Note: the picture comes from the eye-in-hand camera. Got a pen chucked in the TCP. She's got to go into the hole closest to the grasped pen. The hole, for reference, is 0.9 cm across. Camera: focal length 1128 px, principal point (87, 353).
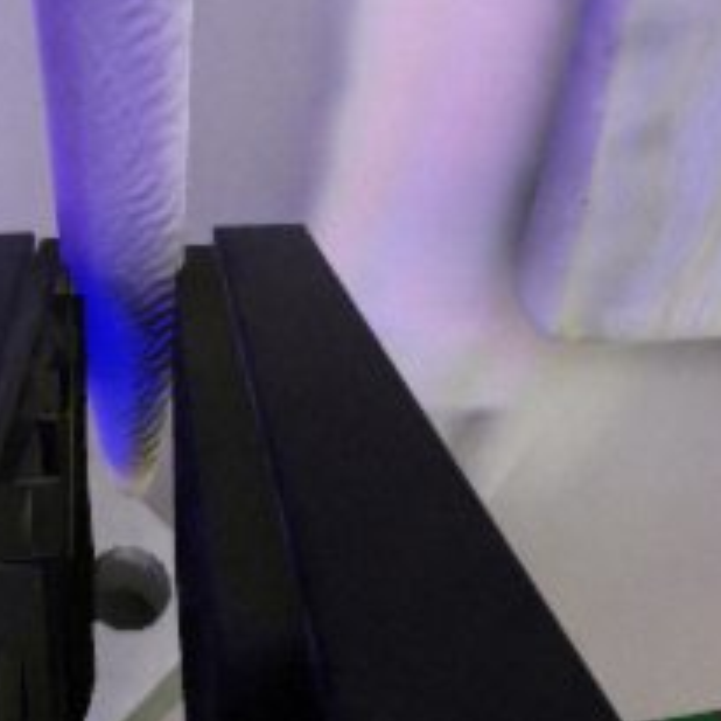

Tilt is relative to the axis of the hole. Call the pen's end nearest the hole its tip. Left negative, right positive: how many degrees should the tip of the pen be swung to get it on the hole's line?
-5°
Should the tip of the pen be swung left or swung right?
It should be swung left.
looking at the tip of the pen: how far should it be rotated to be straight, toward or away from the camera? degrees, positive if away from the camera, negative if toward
+4°
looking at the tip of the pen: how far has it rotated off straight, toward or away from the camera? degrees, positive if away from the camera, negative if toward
-4°
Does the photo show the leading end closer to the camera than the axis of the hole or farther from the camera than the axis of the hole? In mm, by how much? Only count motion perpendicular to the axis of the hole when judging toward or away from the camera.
5 mm farther
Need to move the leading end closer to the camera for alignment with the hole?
Yes
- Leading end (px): (132, 484)
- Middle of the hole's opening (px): (127, 587)
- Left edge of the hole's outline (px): (83, 579)
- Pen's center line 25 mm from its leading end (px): (127, 334)
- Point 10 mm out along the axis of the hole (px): (133, 557)
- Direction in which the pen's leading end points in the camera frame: [0.05, 0.54, 0.84]
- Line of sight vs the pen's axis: 26 degrees
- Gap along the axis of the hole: 17 mm
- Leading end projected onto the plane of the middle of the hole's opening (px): (123, 542)
